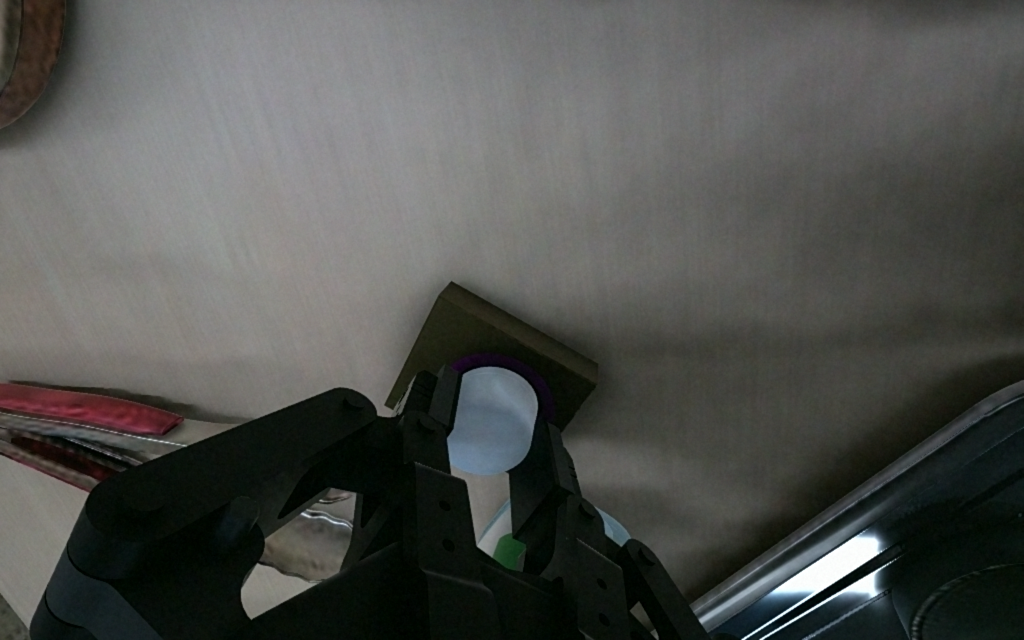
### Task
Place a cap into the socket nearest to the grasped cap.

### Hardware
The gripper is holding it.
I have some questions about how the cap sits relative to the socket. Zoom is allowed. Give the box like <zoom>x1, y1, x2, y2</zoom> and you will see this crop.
<zoom>390, 320, 590, 520</zoom>
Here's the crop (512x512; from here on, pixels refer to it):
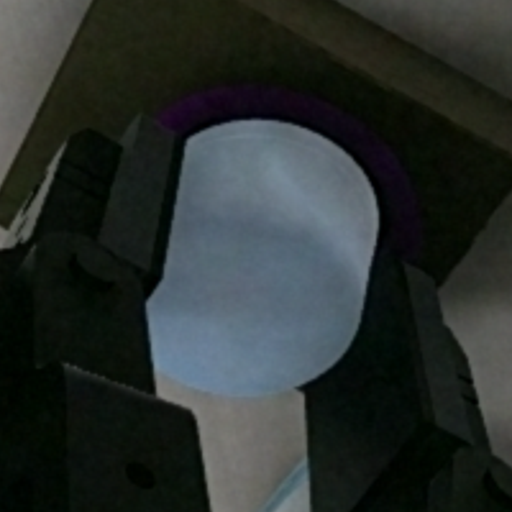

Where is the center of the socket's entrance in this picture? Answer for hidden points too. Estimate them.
x=268, y=220

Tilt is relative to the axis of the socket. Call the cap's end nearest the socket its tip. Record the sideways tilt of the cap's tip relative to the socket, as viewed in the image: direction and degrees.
Left, 8°

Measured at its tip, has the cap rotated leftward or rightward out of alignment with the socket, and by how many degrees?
Leftward, 8°

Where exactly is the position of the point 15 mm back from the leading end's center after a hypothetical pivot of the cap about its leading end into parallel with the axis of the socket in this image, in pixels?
x=237, y=279

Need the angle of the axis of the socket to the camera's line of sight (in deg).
35°

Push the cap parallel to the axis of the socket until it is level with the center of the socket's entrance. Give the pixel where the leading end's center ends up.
x=270, y=195

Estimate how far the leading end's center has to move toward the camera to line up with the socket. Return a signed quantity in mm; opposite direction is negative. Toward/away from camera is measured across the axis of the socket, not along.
-4

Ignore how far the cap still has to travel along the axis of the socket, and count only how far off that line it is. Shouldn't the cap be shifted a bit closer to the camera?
No

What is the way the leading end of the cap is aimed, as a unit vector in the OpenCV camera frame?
[0.06, -0.46, 0.89]

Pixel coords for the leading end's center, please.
x=262, y=215

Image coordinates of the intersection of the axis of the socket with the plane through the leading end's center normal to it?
x=261, y=240

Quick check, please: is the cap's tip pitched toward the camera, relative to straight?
Yes

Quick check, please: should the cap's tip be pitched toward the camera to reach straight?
No

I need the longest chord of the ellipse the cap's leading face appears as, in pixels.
231 px

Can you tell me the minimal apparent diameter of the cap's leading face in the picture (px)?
185 px

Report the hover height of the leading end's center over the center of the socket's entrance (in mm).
5 mm

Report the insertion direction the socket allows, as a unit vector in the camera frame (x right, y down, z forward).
[0.17, -0.39, 0.91]

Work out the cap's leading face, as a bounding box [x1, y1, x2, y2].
[148, 118, 378, 305]
